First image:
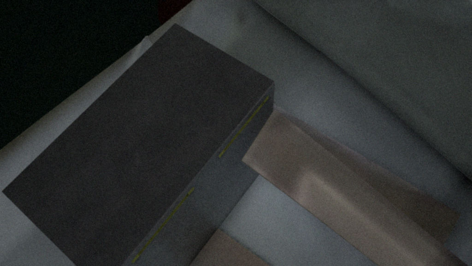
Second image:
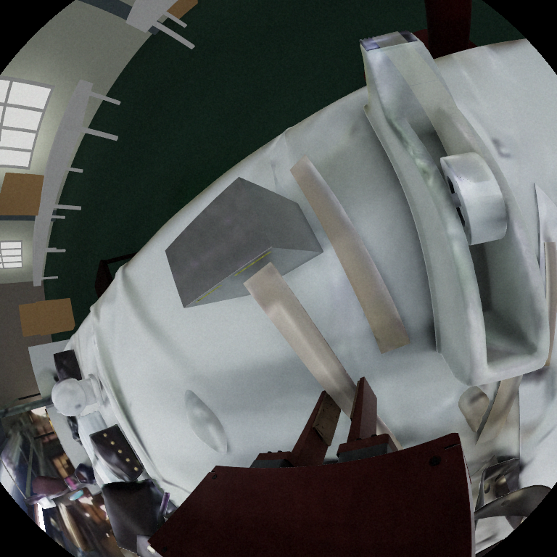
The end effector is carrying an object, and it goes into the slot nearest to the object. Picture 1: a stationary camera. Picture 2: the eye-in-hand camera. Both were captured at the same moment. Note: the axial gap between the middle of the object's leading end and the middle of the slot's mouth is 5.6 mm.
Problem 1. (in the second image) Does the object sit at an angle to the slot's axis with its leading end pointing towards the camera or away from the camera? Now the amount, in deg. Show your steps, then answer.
If it were straight, the object would be seen about 77° from end-on
It's seen about 91° from end-on
Its rear end leans 91 - 77 = 14° away from the camera, so its leading end points towards the camera
So: Towards, 14°
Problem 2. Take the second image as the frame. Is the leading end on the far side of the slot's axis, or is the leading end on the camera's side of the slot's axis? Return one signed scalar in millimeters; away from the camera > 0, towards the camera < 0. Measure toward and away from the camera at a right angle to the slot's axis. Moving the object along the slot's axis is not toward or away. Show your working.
The second image: leading end at (255, 272), slot at (251, 264)
The first image: leading end at (257, 133), slot at (244, 125)
Let g be the gap along the axis, d the offset away from the second image's camera, and s the offset to the right in the second image
s ≈ 0.3 mm
In the second image it looks 5.4 mm out along the axis: 0.96 g + 0.27 d = 5.4
In the first image it looks -0.2 mm across the axis (down is positive): 0.8 d - 0.59 s = -0.2
Solving: g = 5.6 mm, d = 0.0 mm
So: 0.0
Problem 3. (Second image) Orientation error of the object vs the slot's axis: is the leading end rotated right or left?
Left
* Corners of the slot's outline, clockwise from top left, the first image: (264, 100), (264, 103), (224, 151), (223, 149)
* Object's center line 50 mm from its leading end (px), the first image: (360, 212)
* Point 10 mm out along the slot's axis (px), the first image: (265, 139)
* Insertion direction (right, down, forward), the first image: [-0.79, -0.53, 0.30]
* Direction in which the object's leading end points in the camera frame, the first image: [-0.80, -0.61, -0.02]
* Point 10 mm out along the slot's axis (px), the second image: (258, 278)
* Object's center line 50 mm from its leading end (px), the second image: (302, 334)
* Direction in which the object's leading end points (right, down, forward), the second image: [-0.59, -0.80, -0.10]
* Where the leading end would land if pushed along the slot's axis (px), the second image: (252, 263)
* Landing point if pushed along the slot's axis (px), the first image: (245, 125)
